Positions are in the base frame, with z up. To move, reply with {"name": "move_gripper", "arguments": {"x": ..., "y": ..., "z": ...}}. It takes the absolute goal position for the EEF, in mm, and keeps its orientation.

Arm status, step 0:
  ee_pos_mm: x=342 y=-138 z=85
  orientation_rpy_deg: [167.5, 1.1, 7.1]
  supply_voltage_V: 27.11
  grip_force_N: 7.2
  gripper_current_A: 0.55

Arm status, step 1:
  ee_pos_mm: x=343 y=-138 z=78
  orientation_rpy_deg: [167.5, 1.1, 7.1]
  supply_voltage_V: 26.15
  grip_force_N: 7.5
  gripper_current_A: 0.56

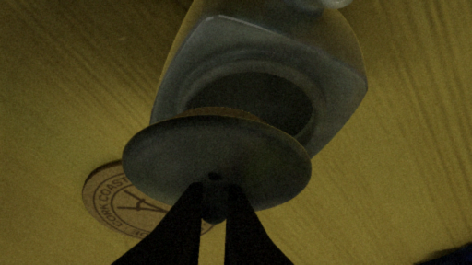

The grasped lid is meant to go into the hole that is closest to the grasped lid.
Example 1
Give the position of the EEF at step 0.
x=342 y=-138 z=85
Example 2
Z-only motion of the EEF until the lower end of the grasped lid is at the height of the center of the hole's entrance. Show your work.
Now at x=343 y=-138 z=78
Move by x=0 y=0 z=-8
x: 343 + 0 = 343
y: -138 + 0 = -138
z: 78 - 8 = 70
So: {"name": "move_gripper", "arguments": {"x": 343, "y": -138, "z": 70}}
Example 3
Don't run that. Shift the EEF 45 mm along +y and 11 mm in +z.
{"name": "move_gripper", "arguments": {"x": 343, "y": -93, "z": 89}}
